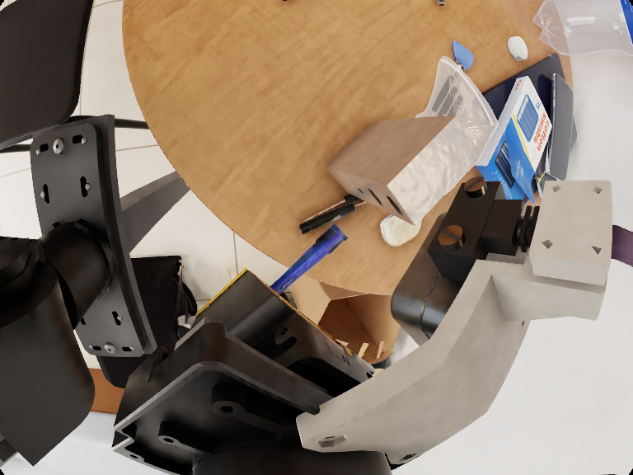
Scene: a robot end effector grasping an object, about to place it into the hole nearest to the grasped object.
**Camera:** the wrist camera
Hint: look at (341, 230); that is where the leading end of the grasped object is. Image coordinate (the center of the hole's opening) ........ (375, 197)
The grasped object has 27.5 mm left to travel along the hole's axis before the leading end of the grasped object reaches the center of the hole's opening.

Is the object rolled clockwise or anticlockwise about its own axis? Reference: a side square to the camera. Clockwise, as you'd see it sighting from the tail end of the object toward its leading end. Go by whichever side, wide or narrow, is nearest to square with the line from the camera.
Clockwise
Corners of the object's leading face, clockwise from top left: (334, 222), (336, 224), (348, 238), (346, 236)
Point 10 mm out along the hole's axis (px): (363, 209)
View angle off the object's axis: 87 deg
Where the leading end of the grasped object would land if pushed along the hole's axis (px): (377, 194)
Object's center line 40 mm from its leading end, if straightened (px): (288, 282)
